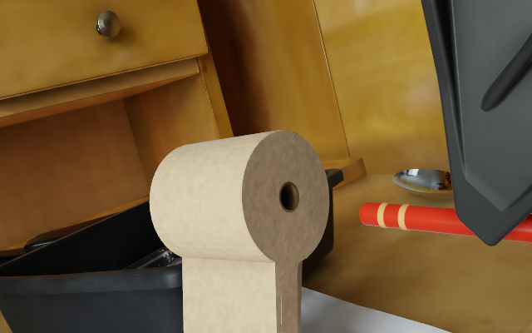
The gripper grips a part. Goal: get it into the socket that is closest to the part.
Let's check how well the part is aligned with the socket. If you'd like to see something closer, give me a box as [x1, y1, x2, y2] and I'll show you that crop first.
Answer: [250, 93, 490, 333]
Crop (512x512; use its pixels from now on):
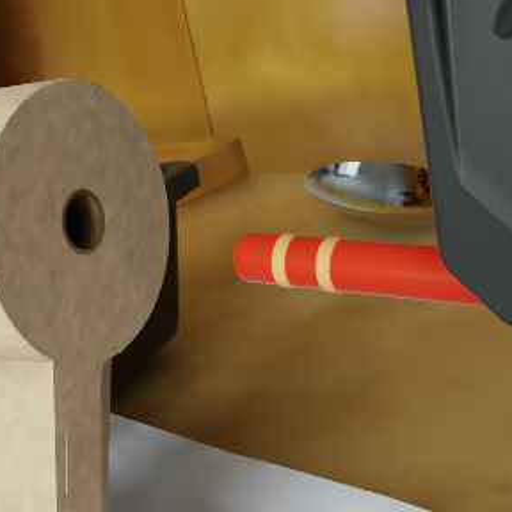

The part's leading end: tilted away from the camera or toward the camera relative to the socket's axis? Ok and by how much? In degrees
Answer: Toward, 2°

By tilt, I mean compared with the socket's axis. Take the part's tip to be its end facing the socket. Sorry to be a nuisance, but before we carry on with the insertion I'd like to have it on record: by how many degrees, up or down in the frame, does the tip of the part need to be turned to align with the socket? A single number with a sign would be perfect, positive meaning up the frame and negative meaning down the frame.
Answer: -5°

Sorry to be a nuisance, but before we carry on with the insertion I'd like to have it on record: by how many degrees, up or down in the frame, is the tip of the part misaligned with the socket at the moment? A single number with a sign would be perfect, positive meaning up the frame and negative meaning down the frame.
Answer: +5°

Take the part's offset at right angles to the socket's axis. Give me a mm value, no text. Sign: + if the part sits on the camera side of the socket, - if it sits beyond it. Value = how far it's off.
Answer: -3
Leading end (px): [242, 256]
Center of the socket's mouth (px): [83, 221]
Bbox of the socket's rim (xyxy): [65, 193, 101, 249]
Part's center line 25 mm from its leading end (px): [407, 271]
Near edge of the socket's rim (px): [65, 222]
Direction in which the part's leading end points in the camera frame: [-0.75, -0.02, 0.66]
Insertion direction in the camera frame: [-0.73, 0.07, 0.68]
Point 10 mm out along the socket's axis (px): [132, 219]
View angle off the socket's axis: 49°
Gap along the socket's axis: 28 mm
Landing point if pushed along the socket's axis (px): [95, 258]
